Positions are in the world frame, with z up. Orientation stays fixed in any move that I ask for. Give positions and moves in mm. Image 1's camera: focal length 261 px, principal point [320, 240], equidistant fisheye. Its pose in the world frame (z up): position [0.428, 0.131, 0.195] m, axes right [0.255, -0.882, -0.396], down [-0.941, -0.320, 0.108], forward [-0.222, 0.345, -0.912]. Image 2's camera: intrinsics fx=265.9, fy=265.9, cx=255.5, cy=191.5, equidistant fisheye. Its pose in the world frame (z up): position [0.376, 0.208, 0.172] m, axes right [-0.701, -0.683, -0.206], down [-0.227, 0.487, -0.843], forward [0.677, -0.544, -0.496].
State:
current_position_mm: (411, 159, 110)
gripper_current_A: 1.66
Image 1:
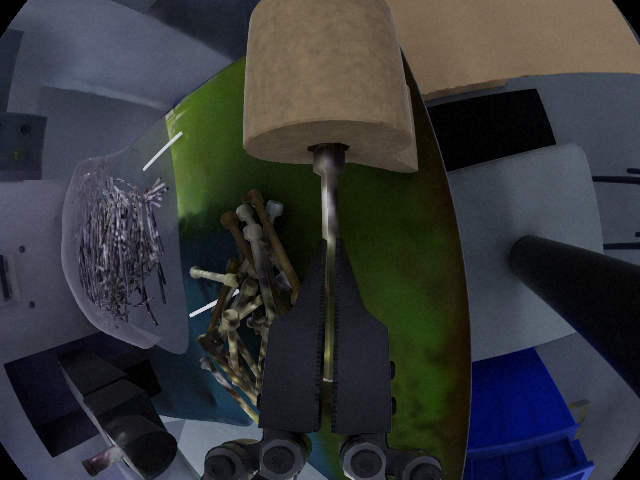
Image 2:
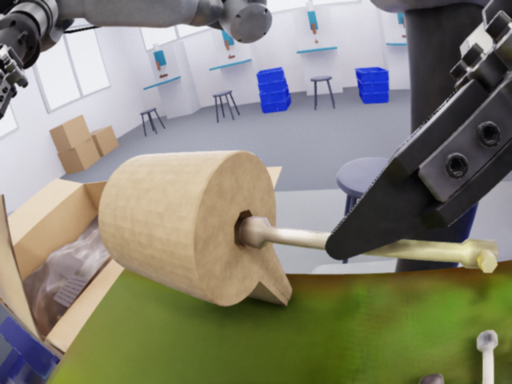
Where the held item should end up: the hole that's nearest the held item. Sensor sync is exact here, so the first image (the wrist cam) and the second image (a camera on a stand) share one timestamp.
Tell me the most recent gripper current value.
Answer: 1.66 A
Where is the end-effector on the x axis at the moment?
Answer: 411 mm
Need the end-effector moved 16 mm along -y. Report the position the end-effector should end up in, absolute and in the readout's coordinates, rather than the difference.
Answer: (411, 143, 110)
